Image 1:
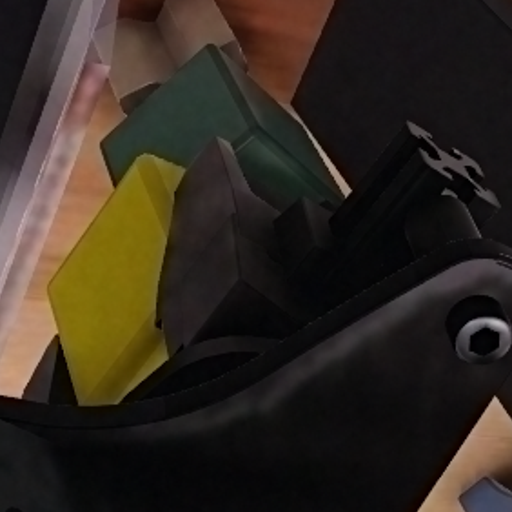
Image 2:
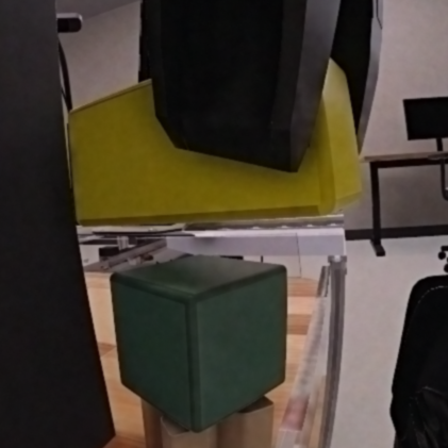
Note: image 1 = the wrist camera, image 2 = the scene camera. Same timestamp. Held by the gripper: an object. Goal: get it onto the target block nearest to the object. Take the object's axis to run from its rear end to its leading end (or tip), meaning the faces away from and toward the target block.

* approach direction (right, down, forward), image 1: [-0.27, -0.58, 0.77]
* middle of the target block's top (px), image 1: (246, 228)
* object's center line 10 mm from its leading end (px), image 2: (207, 170)
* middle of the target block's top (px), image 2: (196, 269)
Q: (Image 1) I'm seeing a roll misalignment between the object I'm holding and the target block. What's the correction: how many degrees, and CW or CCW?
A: 14° CW
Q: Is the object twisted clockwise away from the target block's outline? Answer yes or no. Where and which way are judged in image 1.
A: No
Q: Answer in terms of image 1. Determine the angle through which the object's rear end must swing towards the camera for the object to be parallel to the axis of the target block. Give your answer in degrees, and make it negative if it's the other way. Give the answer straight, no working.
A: 1
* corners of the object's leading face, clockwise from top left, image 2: (74, 227), (151, 215), (363, 201), (333, 217)
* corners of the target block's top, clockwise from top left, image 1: (127, 241), (258, 126), (359, 217), (236, 320)
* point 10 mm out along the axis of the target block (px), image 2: (193, 224)
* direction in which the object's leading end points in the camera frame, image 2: [0.10, 0.99, 0.01]
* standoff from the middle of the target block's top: 11.5 mm
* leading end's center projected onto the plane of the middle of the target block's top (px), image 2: (215, 268)
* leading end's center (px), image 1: (242, 273)
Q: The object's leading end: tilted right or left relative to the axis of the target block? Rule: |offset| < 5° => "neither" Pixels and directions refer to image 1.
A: neither
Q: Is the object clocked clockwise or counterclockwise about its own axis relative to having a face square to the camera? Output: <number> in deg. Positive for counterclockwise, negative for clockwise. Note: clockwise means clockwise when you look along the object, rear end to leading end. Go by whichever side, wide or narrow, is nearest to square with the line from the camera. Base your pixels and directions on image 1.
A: 35
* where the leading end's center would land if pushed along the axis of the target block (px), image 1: (222, 230)
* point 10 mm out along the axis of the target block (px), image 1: (264, 265)
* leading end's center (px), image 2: (212, 216)
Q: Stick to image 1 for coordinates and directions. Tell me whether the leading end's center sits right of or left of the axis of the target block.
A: left
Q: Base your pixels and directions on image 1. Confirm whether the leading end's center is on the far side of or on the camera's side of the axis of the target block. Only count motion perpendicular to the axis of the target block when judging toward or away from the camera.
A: camera's side
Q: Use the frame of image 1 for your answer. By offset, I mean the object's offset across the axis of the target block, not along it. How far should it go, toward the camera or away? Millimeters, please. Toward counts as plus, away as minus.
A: -2.0 mm
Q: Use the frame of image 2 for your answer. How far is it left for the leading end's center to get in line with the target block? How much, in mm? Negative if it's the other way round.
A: 4.3
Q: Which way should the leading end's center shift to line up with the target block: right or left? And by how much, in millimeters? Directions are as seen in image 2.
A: left, 4.3 mm
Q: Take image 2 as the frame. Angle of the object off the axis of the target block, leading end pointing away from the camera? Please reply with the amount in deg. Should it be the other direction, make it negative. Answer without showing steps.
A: -1
